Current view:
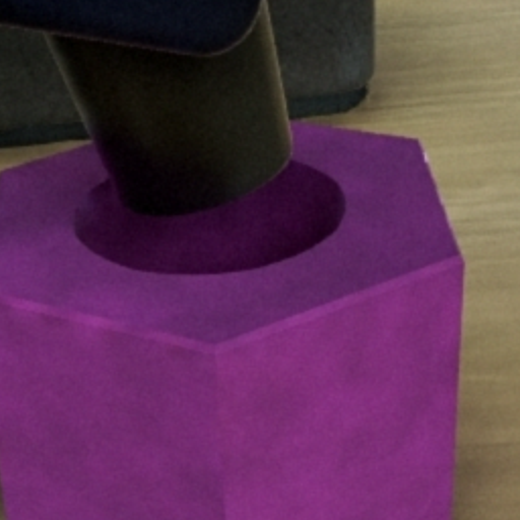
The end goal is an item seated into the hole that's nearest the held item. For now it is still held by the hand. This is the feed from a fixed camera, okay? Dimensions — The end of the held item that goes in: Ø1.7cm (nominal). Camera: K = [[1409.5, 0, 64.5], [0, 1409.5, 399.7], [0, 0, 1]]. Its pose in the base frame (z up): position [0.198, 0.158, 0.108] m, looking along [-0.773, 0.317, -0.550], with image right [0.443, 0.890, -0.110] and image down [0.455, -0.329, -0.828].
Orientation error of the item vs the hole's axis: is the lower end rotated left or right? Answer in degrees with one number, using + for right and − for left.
13

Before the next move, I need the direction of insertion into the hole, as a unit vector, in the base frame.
[0.00, 0.00, -1.00]

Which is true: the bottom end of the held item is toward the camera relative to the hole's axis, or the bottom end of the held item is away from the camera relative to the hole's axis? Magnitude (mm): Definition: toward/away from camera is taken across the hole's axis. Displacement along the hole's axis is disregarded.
away, 0.4 mm

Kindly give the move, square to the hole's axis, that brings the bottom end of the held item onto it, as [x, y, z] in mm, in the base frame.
[0.4, -0.2, 0.0]

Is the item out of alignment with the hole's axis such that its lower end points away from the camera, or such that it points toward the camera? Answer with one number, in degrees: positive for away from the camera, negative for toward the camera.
0

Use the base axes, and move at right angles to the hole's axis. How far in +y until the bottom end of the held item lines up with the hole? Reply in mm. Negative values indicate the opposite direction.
-0.2

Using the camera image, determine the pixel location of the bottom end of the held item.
[205, 171]

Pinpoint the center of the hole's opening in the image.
[208, 208]

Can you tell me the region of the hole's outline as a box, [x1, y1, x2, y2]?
[73, 152, 344, 274]

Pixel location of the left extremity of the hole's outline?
[72, 218]

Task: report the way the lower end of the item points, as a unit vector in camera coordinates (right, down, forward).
[0.33, 0.80, 0.51]

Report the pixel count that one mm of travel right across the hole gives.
11.9

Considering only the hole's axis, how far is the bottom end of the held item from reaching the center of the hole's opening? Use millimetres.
3.2 mm

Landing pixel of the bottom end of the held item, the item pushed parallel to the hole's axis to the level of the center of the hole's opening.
[207, 206]
